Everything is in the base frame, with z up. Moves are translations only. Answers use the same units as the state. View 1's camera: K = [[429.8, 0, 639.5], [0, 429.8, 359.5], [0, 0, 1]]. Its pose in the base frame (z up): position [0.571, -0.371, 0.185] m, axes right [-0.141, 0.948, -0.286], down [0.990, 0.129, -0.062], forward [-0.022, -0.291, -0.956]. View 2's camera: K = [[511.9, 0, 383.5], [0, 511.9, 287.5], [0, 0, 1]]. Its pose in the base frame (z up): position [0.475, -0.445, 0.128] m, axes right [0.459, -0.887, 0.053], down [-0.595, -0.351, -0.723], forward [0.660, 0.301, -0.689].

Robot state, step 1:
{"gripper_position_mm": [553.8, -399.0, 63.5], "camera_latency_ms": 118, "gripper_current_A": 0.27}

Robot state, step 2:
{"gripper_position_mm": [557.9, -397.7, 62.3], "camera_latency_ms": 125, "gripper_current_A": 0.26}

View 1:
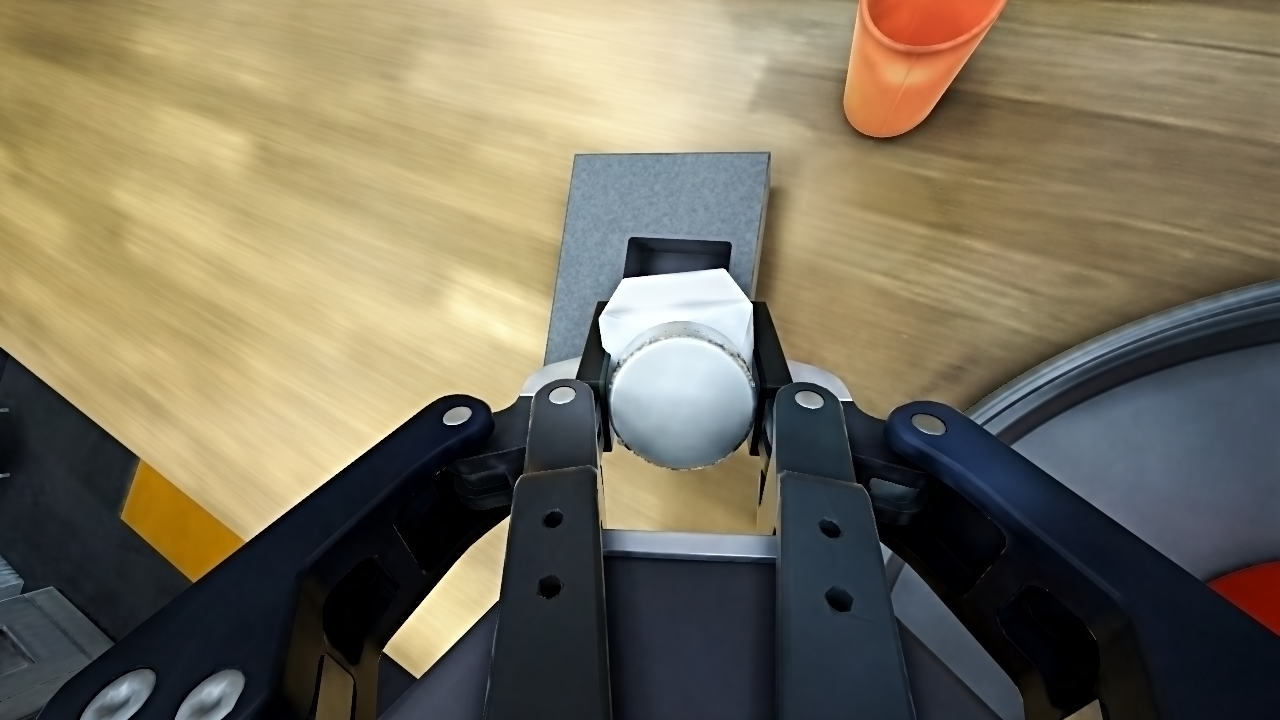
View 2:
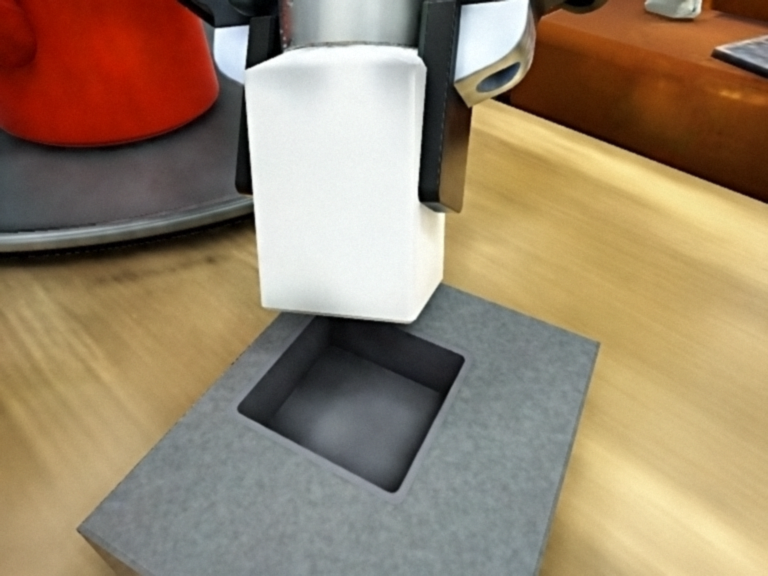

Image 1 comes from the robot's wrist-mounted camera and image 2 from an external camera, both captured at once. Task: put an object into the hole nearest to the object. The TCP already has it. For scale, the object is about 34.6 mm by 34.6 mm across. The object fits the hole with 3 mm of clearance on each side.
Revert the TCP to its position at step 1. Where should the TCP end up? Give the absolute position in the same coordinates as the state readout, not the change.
[553.8, -399.0, 63.5]

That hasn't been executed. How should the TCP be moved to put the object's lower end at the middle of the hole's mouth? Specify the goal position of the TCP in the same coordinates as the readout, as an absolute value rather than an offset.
[544.3, -404.9, 48.0]

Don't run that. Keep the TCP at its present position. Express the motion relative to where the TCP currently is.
[0.0, 0.0, 0.0]
